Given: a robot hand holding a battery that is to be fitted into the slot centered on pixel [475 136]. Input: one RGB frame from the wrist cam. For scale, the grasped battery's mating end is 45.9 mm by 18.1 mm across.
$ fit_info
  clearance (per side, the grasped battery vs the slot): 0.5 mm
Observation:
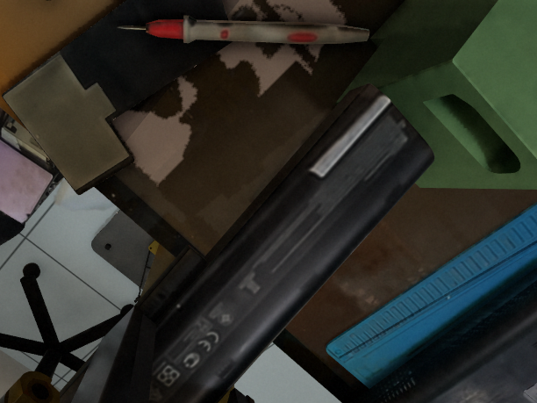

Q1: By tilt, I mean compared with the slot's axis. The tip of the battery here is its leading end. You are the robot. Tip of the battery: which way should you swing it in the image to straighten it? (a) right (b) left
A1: b

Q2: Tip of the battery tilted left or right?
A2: Right

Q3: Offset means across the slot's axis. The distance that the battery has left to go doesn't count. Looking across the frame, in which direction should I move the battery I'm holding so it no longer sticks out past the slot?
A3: To the right.
